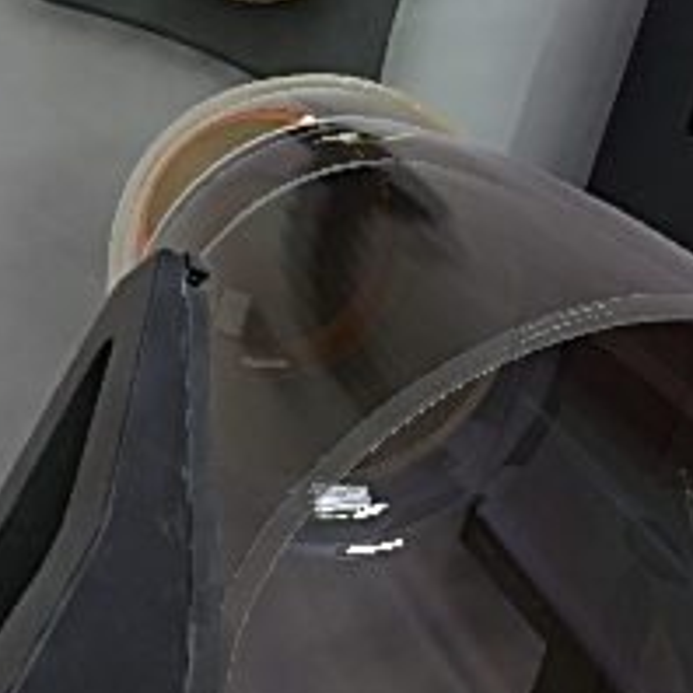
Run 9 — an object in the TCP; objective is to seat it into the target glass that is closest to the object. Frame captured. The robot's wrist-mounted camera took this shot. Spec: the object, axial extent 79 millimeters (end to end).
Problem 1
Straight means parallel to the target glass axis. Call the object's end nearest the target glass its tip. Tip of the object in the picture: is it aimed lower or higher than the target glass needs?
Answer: higher
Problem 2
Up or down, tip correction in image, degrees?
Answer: Down 13°
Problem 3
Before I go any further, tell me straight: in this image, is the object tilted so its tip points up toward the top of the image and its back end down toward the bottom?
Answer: Yes
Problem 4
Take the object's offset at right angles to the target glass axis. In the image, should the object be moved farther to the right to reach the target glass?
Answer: Yes
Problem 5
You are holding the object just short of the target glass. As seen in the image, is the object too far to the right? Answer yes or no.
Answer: No
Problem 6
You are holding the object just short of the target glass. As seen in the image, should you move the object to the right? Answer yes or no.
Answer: Yes
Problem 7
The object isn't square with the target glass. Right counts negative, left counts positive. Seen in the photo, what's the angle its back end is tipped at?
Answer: -6°
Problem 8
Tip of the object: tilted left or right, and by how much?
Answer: Left by 6°
